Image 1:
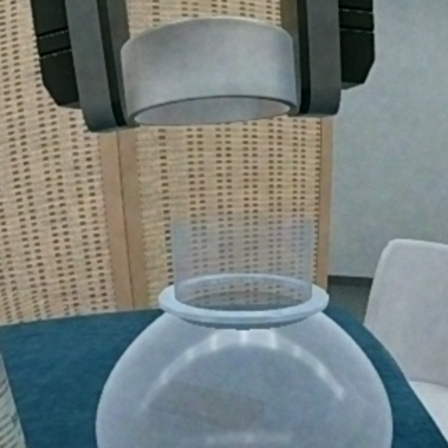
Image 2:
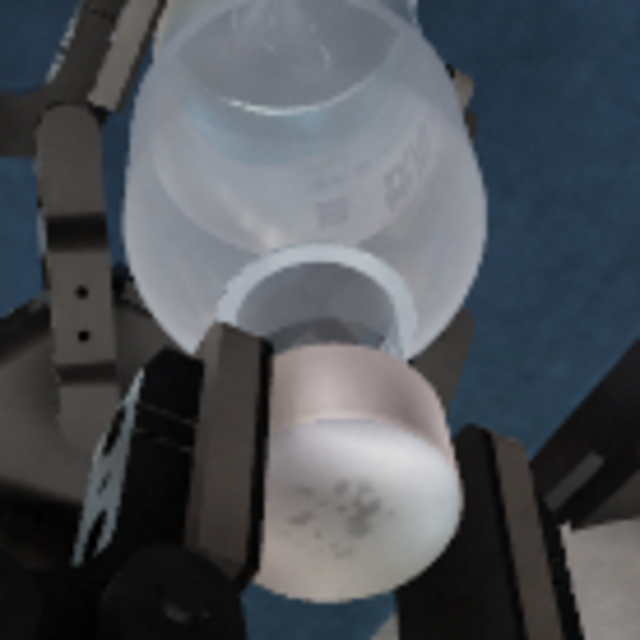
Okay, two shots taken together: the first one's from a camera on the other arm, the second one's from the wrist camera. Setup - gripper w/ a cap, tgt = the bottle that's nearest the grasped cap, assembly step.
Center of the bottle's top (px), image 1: (243, 291)
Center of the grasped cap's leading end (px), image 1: (212, 112)
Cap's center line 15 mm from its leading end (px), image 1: (206, 41)
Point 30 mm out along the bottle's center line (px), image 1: (240, 131)
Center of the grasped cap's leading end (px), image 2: (328, 439)
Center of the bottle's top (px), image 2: (315, 328)
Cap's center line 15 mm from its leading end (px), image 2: (337, 518)
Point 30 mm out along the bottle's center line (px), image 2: (329, 465)
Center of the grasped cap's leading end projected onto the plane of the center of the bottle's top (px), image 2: (312, 282)
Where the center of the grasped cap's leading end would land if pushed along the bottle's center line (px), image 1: (217, 282)
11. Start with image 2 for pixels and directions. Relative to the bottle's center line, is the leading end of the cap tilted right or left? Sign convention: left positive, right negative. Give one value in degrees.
1
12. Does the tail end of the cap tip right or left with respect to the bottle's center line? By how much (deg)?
Right, 1°
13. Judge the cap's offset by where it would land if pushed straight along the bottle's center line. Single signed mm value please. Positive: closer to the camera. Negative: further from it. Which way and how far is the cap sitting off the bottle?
9
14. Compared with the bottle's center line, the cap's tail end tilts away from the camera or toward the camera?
Toward
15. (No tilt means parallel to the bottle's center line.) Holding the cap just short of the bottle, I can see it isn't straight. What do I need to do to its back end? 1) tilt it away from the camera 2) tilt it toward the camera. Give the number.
1
